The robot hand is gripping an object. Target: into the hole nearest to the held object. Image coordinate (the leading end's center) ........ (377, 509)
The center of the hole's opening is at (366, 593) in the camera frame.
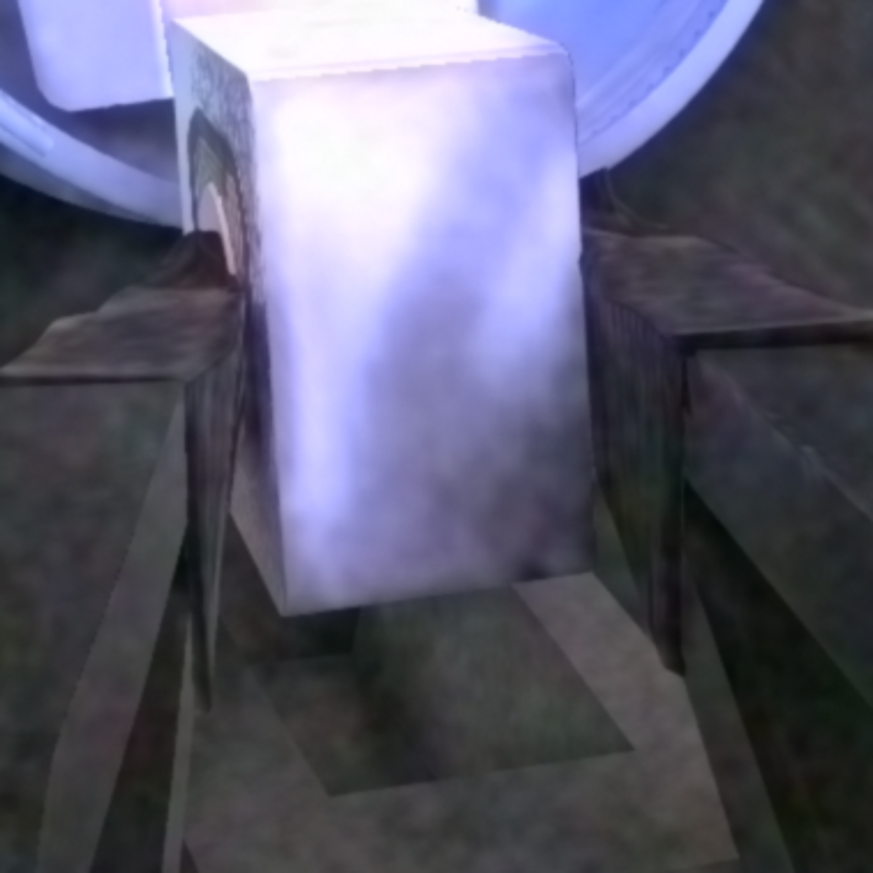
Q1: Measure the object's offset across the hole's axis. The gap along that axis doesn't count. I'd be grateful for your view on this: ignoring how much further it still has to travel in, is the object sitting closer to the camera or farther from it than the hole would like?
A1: farther
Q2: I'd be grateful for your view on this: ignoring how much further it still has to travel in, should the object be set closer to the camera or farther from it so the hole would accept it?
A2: closer
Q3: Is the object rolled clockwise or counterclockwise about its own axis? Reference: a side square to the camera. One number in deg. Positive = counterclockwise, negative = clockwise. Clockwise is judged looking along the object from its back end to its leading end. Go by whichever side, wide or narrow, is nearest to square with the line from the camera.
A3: +12
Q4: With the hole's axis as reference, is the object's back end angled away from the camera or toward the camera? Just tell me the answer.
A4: away
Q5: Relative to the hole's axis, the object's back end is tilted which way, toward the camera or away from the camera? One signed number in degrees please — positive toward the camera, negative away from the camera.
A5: -10
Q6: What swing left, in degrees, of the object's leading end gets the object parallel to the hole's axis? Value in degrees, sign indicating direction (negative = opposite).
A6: +15
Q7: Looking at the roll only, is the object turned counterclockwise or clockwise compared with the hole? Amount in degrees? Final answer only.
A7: 12° clockwise
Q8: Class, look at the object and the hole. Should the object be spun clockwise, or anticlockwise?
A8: anticlockwise
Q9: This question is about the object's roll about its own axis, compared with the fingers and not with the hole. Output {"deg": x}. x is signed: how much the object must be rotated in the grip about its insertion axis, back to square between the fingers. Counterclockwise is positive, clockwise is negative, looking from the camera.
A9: {"deg": -10}
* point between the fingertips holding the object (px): (394, 256)
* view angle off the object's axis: 70°
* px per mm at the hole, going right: 13.1
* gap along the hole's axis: 6.4 mm
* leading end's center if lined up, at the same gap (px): (381, 522)
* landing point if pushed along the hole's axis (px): (363, 580)
